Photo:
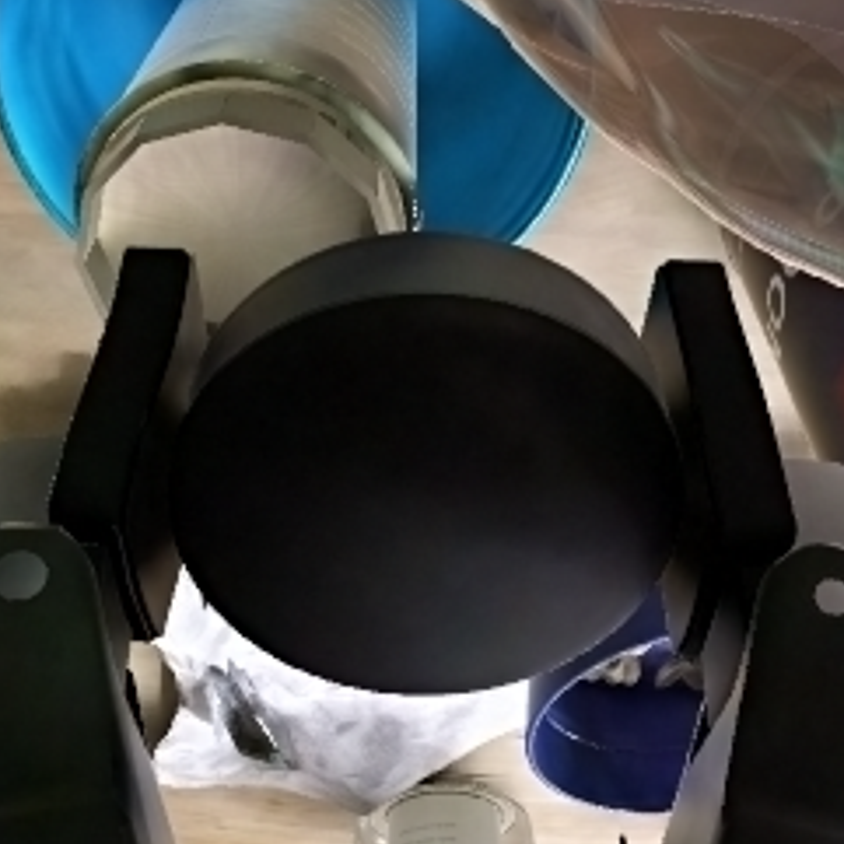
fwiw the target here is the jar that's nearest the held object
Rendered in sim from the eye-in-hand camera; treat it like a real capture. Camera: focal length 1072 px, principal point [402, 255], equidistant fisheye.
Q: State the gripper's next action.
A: Tilt the held object's back end 7 deg farther from the camera, pivoting on its leading end. Shift the held object 24.9 mm left and 4.0 mm farther from the camera. Then slide it straight on.
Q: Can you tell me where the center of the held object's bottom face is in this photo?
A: [425, 450]
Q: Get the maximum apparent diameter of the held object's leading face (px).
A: 478 px
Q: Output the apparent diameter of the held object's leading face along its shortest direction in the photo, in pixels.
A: 390 px
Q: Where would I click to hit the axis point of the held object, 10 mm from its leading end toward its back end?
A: [425, 510]
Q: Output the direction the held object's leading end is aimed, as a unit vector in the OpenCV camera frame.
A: [0.01, -0.43, 0.91]
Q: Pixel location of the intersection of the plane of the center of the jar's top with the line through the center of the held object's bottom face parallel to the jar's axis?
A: [424, 266]
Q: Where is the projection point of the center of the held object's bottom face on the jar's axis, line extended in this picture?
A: [185, 446]
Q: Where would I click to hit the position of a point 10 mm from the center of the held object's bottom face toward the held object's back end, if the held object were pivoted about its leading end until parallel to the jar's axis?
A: [425, 519]
